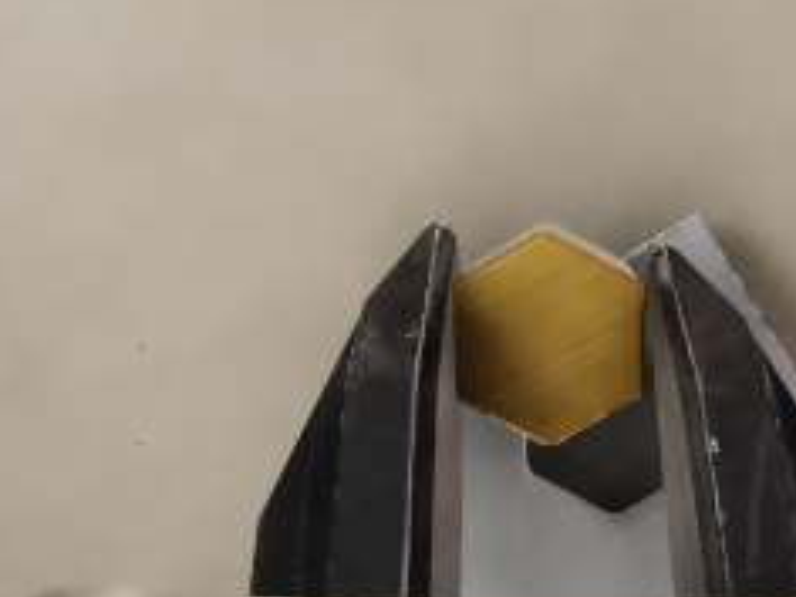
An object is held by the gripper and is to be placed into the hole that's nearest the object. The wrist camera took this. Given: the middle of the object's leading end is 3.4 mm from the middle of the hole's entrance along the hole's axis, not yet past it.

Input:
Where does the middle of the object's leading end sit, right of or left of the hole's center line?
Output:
left
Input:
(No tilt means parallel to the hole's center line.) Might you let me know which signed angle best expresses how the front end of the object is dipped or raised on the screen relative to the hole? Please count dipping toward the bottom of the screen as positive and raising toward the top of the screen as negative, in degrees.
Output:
-5°
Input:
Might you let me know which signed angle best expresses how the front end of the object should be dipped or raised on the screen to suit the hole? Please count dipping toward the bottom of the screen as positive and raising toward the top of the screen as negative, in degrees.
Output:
+5°
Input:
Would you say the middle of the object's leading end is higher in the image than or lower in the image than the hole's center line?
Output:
higher
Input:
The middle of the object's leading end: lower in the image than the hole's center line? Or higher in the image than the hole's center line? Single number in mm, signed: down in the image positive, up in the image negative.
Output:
-14.0
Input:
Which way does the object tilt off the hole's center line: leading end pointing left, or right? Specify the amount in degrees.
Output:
0°
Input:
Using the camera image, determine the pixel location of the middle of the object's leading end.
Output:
(548, 316)
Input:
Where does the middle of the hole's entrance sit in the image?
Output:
(616, 430)
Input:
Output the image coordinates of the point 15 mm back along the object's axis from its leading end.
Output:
(547, 333)
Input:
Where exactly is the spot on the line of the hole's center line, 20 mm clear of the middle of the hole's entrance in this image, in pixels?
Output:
(624, 453)
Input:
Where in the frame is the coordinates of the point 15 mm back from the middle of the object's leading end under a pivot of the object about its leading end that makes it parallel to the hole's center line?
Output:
(546, 321)
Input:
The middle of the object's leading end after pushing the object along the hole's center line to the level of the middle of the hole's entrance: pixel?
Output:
(548, 315)
